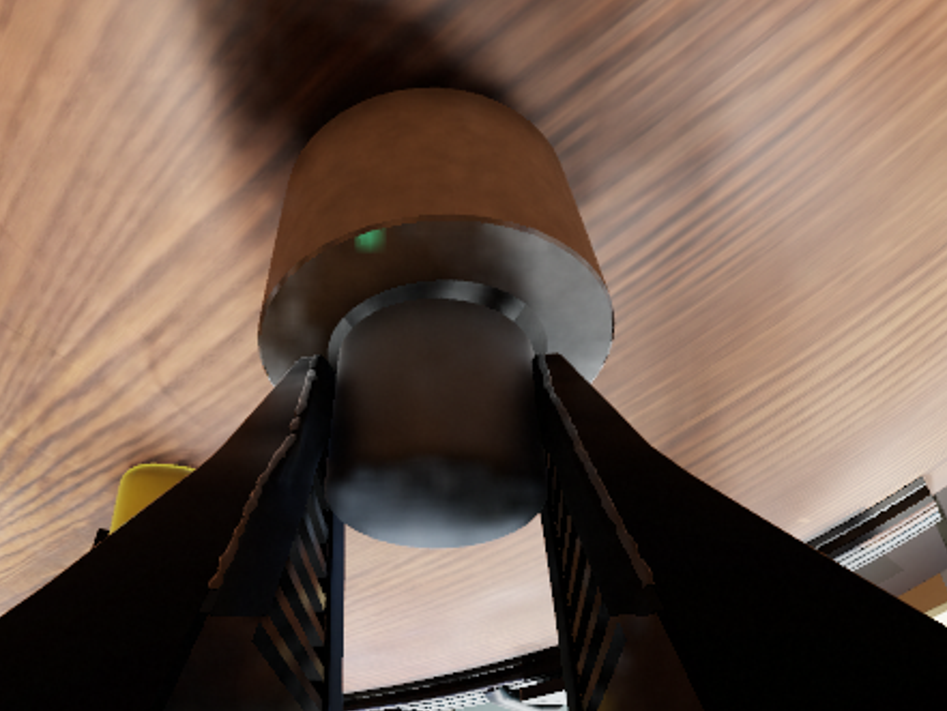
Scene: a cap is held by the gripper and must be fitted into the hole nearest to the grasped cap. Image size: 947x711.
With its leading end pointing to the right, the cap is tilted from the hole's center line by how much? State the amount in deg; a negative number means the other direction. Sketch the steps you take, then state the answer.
Leading end at (436, 367)
20 mm back along its center line: (436, 471)
If it were straight, that would be at (444, 472)
The difference has a component of 7.7 px to the left
At about 6.94 px/mm, that's 7.7 / 6.94 = 1.1 mm
Its tail end leans asin(1.1 / 20) = 3° that way, so its leading end points to the right
Final answer: 3
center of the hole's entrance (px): (438, 359)
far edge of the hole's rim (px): (442, 420)
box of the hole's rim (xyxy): [328, 280, 546, 420]
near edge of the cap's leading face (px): (431, 298)
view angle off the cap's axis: 51°
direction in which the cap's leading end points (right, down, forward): [0.00, -0.58, 0.81]
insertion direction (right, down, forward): [-0.06, -0.59, 0.81]
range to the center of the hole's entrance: 10.9 cm
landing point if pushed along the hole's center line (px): (435, 358)
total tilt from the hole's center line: 3°
